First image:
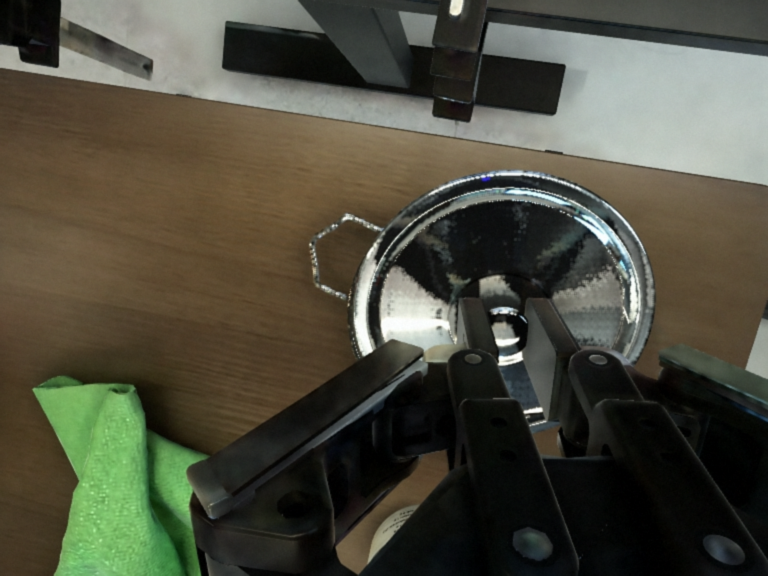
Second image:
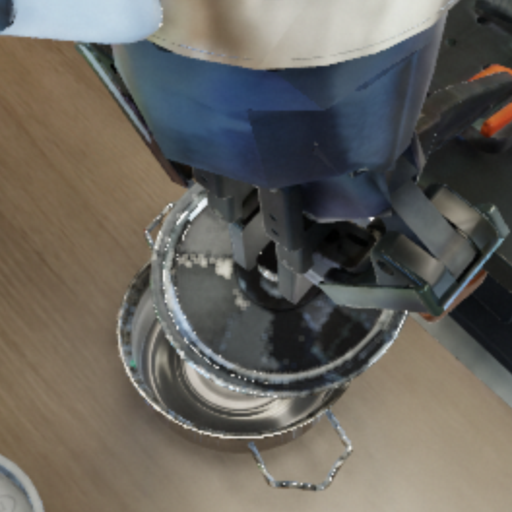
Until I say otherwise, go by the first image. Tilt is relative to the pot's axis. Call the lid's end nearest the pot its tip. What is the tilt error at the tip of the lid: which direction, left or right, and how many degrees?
Left, 2°

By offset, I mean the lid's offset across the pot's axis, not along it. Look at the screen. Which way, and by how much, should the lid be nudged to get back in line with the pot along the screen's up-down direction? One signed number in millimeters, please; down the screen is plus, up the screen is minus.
+11.1 mm

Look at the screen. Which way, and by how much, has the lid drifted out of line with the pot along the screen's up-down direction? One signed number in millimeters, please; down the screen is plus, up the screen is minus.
-11.1 mm

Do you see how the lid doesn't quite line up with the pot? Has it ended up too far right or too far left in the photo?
It's ended up too far right.

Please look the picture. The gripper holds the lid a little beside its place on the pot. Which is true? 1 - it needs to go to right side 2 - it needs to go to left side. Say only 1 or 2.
2

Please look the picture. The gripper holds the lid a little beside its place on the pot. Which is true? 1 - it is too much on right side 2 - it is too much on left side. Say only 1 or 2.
1

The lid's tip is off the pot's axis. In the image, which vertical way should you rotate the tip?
Down

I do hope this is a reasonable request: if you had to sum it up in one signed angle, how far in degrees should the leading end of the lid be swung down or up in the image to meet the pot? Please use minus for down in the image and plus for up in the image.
-13°

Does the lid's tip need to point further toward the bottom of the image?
Yes
